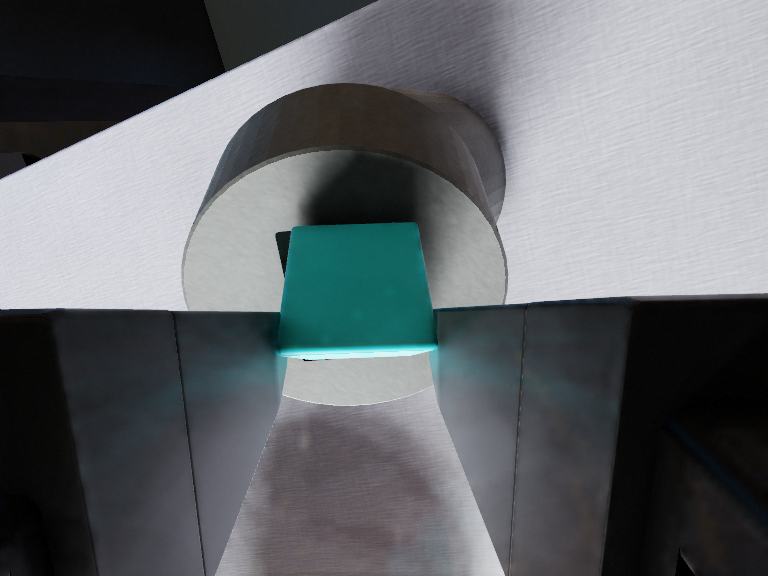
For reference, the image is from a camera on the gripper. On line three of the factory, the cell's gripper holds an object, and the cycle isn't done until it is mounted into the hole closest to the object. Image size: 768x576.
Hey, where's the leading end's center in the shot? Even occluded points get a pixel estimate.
(357, 293)

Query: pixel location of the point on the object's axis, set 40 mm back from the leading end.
(361, 422)

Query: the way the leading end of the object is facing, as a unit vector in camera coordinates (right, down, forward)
[-0.05, -0.62, 0.79]

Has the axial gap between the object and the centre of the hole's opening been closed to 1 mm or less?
No

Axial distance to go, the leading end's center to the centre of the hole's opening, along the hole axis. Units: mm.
3.2 mm

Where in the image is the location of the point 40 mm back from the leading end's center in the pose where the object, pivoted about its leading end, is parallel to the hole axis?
(356, 420)

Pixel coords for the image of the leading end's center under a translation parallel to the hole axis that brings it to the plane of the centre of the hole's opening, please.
(357, 285)

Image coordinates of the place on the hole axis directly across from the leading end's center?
(346, 305)

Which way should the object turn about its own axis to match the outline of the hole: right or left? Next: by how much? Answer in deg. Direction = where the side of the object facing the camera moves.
Left, 4°

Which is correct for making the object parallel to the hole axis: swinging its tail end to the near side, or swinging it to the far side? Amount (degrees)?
Near side, 1°

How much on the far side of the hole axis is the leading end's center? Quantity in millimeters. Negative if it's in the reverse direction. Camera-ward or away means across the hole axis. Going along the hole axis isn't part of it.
-3.9

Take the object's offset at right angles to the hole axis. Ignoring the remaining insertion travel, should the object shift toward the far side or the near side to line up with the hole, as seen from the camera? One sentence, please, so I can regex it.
It should shift toward the far side.

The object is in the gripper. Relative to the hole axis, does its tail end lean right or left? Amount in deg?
Right, 1°

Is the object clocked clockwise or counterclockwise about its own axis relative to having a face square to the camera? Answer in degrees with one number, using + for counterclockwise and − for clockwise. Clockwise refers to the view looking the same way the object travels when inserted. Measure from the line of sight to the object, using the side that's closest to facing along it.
1
